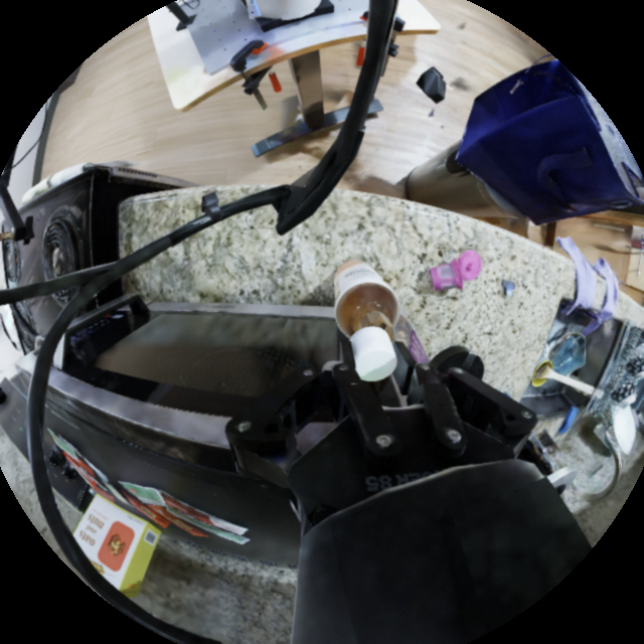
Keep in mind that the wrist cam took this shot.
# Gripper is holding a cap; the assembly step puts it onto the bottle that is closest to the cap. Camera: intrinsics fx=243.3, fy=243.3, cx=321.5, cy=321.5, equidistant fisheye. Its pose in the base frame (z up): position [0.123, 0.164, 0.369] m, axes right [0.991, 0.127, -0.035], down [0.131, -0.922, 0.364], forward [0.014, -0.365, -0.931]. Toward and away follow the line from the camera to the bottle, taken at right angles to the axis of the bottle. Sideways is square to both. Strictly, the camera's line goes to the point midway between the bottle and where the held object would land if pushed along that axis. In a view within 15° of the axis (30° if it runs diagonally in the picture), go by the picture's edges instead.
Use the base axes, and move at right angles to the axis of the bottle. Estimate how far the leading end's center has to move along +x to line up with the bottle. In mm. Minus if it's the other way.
7.6

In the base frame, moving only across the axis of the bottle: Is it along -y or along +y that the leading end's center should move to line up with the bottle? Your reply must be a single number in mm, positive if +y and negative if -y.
3.7

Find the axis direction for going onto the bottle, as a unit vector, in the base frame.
[0.00, 0.00, -1.00]

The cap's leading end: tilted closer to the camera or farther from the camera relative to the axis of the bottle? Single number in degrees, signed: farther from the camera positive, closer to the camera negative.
-12

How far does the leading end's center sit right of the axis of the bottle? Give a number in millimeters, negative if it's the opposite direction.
-8.4

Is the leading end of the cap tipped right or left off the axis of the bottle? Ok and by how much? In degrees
right, 5 degrees

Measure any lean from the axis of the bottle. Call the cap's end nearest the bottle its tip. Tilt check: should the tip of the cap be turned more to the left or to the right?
left

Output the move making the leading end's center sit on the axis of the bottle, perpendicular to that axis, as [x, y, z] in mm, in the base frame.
[7.6, 3.7, 0.0]
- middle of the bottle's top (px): (378, 336)
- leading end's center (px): (369, 343)
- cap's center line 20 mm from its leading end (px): (372, 362)
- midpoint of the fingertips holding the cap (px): (370, 353)
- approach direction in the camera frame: [0.03, -0.36, 0.93]
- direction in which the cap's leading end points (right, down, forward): [0.04, -0.56, 0.83]
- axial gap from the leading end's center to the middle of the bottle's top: 7.1 mm
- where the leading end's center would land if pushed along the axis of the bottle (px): (367, 339)
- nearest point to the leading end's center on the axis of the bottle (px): (380, 340)
